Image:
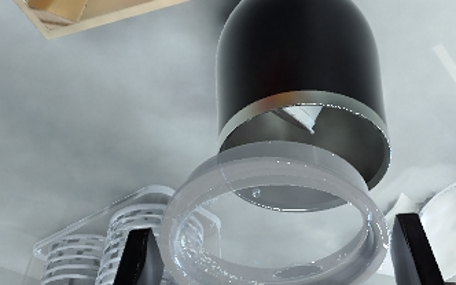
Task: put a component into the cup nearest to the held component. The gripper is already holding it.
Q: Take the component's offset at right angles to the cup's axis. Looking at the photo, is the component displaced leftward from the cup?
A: Yes
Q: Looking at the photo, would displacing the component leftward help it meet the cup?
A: No
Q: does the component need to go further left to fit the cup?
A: no
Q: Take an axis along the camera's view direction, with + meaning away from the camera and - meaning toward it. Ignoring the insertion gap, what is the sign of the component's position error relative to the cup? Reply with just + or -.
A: -
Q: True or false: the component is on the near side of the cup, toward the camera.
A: True
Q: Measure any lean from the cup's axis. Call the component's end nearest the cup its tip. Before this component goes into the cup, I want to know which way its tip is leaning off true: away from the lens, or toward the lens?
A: Away from the lens
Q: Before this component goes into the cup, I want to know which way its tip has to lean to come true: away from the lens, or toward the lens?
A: Toward the lens
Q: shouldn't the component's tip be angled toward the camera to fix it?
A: yes
